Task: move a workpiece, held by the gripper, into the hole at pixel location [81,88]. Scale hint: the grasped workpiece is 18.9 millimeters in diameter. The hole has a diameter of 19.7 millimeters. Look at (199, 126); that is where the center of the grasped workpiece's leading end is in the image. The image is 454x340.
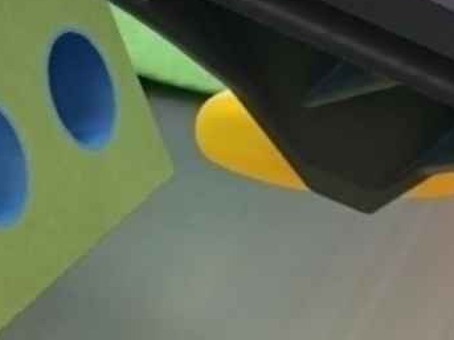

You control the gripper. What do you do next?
Tilt the workpiece's back end 16° toward the top of the picture and 5° nearer to the camera, pivoting on its leading end. Move the workpiece 11.0 mm toward the top of the picture and 5.4 mm nearer to the camera. Then slide it straight in.

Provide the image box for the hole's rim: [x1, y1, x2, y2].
[48, 31, 114, 146]

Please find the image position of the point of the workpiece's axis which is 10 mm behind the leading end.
(254, 130)

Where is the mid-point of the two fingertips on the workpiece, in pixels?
(349, 148)

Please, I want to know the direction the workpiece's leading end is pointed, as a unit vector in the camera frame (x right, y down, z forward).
[-0.93, -0.08, 0.35]

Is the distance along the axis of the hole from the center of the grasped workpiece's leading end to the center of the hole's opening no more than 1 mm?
No

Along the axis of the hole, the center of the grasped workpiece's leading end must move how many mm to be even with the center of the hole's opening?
17.3 mm

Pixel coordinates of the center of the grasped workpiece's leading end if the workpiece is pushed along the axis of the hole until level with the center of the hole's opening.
(114, 147)

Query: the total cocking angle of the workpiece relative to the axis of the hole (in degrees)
17°
